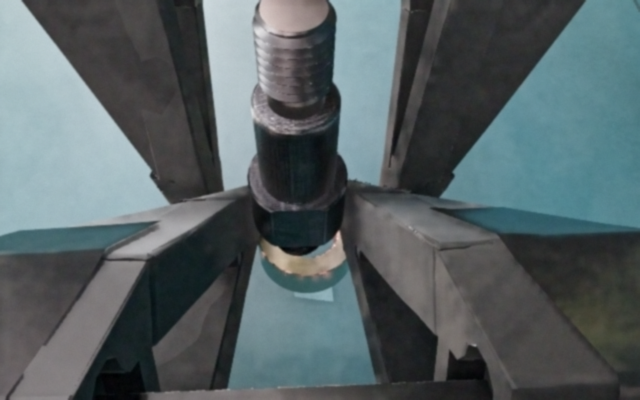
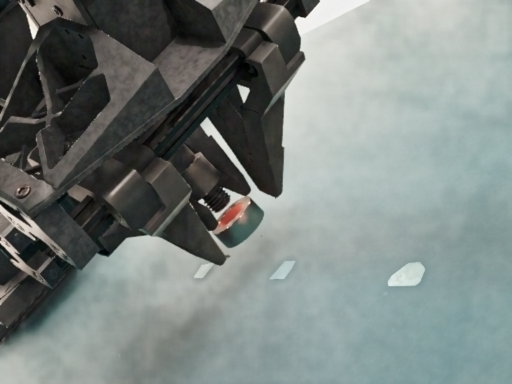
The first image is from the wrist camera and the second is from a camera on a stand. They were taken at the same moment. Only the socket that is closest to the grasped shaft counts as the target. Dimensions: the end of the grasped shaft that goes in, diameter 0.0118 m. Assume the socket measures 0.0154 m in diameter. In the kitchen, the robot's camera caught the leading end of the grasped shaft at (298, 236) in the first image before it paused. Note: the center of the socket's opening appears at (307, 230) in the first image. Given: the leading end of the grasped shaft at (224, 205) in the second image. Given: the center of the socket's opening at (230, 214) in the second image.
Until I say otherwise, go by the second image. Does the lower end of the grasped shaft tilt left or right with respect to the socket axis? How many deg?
0 degrees
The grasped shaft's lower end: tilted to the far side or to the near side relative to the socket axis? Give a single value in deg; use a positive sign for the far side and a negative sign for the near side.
-2
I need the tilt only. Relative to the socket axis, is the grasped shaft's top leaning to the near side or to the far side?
Far side
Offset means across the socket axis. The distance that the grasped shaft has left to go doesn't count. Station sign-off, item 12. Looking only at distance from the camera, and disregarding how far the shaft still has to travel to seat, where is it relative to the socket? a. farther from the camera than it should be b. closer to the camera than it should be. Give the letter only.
a
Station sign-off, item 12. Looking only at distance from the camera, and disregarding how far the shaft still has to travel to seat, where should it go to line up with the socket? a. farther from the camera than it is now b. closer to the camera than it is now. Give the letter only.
b
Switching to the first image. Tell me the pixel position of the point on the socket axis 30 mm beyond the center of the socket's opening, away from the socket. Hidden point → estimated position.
(309, 155)
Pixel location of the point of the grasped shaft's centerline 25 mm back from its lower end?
(296, 177)
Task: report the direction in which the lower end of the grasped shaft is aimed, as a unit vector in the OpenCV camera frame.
[-0.02, 0.53, 0.85]
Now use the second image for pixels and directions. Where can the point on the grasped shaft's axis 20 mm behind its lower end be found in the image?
(195, 176)
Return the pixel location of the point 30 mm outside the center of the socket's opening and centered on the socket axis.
(187, 171)
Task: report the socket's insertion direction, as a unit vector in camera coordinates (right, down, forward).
[0.67, 0.69, 0.29]
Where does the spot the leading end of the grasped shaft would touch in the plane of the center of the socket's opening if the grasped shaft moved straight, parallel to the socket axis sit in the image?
(230, 211)
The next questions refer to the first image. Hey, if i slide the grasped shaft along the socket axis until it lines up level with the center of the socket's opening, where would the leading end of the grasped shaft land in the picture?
(298, 245)
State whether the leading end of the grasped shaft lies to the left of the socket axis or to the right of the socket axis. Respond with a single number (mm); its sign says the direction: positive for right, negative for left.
-2
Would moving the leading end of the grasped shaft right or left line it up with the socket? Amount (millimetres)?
Right, 2 mm
